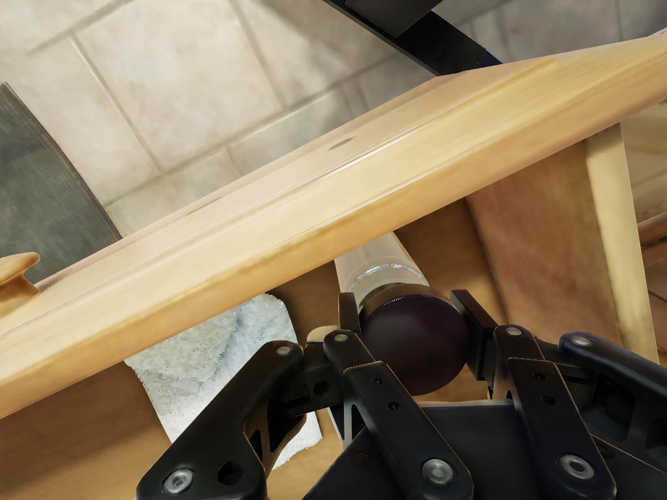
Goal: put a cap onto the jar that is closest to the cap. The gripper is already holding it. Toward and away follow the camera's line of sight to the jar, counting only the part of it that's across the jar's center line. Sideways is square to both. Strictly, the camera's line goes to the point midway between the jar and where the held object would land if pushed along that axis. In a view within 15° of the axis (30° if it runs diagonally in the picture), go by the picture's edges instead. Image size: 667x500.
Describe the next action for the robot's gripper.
Tilt the cap's rear end 6.2° to the far side, pivoting on its leading end. Shift the cap 2.7 mm left and 2.1 mm to the near side. Then guide it straight on.
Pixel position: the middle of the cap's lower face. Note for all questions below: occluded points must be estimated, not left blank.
[407, 332]
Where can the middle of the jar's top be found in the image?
[393, 317]
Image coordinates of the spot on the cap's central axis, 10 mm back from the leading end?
[412, 345]
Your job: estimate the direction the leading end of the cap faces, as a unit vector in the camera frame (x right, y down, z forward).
[-0.01, -0.28, 0.96]
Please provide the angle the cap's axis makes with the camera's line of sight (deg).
30.9
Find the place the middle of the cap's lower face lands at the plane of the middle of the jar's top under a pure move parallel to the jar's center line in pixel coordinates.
[401, 319]
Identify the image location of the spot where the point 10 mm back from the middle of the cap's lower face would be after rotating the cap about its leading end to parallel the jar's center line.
[413, 347]
